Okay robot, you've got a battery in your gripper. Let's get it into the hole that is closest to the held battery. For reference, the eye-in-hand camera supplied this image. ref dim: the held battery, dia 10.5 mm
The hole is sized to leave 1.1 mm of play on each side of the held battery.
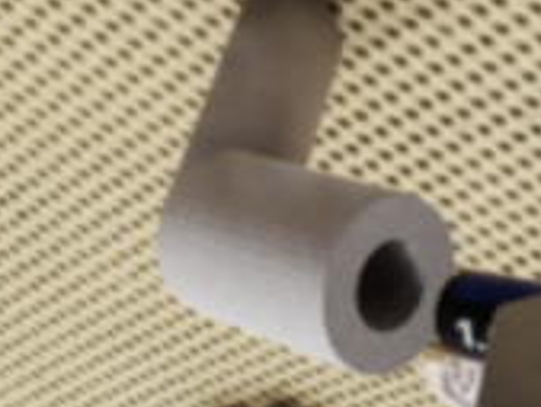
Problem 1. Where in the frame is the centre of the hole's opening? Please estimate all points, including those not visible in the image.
x=391, y=285
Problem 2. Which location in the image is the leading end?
x=461, y=312
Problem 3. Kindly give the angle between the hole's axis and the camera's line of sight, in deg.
47 degrees
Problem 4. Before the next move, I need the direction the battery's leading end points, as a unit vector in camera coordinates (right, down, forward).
[-0.70, -0.06, 0.71]
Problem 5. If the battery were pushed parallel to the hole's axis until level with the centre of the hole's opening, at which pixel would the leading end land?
x=345, y=275
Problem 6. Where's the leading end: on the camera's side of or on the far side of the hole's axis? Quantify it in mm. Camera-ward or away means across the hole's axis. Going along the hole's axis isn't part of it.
camera's side, 9 mm
